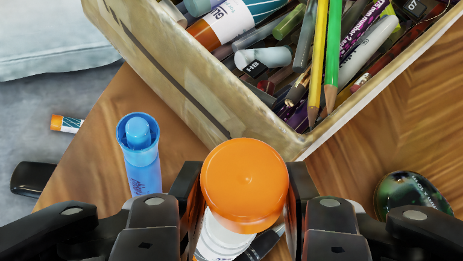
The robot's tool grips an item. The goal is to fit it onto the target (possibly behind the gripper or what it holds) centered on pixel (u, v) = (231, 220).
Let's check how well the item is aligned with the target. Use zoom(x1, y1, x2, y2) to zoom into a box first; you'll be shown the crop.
zoom(180, 130, 310, 260)
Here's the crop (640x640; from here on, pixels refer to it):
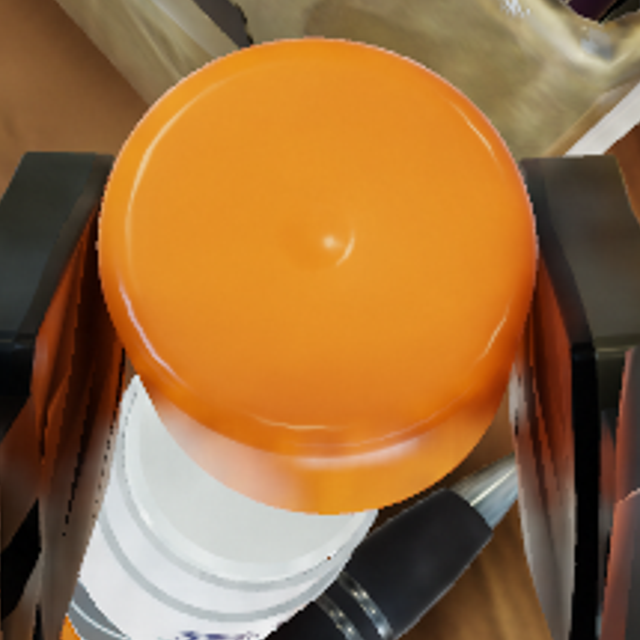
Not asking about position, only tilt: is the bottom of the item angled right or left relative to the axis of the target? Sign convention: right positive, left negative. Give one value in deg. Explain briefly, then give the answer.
Bottom at (323, 325)
20 mm back along its center line: (325, 256)
If it were straight, that would be at (379, 249)
The difference has a component of 53.2 px left
At about 15.31 px/mm, that's 53.2 / 15.31 = 3.5 mm
Its rear end leans asin(3.5 / 20) = 10° that way, so its bottom points right
Answer: +10
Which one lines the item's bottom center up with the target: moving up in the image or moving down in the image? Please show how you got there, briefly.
Bottom at (323, 325), target at (255, 445)
Gap along the axis ≈ 33.8 mm
Pushed straight on, it lands at (255, 419)
Its miss has a component of 25.8 px up in the image
Scale that way ≈ 11.36 px/mm
Offset = 25.8 / 11.36 = 2.3 mm
Answer: Down
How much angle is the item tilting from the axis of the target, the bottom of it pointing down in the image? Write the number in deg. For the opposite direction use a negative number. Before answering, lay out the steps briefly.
Bottom at (323, 325)
20 mm back along its center line: (325, 256)
If it were straight, that would be at (379, 249)
The difference has a component of 7.3 px down in the image
At about 15.07 px/mm, that's 7.3 / 15.07 = 0.5 mm
Its rear end leans asin(0.5 / 20) = 1° that way, so its bottom points up in the image
Answer: -1
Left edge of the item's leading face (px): (134, 326)
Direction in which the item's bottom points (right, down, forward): [0.03, 0.37, 0.93]
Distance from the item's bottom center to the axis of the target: 2.3 mm
